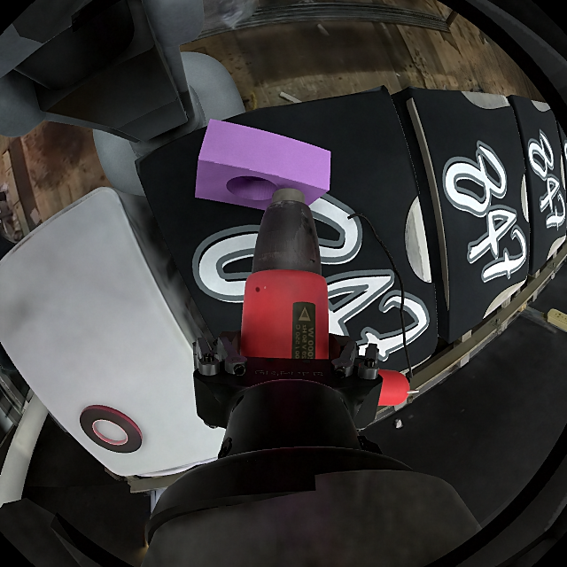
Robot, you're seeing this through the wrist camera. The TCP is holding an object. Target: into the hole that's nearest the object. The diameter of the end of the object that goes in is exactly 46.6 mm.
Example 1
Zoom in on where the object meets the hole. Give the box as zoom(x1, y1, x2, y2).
zoom(120, 120, 370, 370)
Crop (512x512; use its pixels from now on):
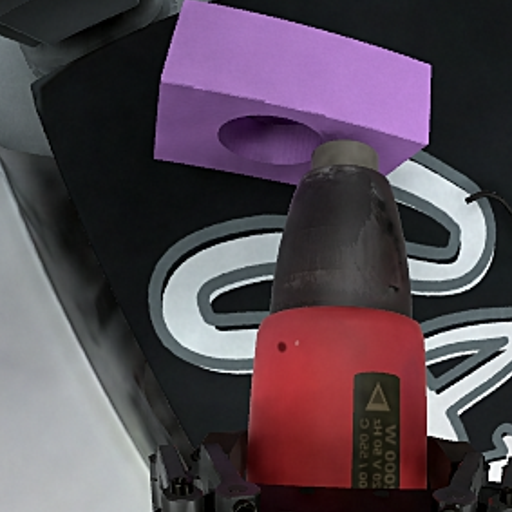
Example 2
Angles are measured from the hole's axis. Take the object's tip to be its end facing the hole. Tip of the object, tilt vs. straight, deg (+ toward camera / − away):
-5°
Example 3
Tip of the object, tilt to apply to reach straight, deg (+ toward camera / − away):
5°
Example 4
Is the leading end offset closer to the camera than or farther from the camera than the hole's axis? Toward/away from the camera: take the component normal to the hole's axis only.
Closer
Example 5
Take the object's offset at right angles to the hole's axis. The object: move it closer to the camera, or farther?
Farther
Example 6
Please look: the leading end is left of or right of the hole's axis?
Right
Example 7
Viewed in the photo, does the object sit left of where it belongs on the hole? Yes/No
No
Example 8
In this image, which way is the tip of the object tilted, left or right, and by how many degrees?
Left, 3 degrees
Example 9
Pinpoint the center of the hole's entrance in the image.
x=271, y=141
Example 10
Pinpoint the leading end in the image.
x=345, y=156
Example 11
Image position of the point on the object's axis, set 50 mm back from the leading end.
x=342, y=254
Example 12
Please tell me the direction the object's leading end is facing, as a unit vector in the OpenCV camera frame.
[0.03, -0.98, 0.19]
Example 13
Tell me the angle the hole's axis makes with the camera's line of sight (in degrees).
64 degrees
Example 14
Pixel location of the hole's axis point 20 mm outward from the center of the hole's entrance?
x=265, y=178
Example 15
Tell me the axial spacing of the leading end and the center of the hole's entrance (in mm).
5.5 mm
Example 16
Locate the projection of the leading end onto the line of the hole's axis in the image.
x=269, y=151
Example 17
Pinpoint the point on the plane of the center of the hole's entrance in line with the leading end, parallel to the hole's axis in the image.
x=346, y=146
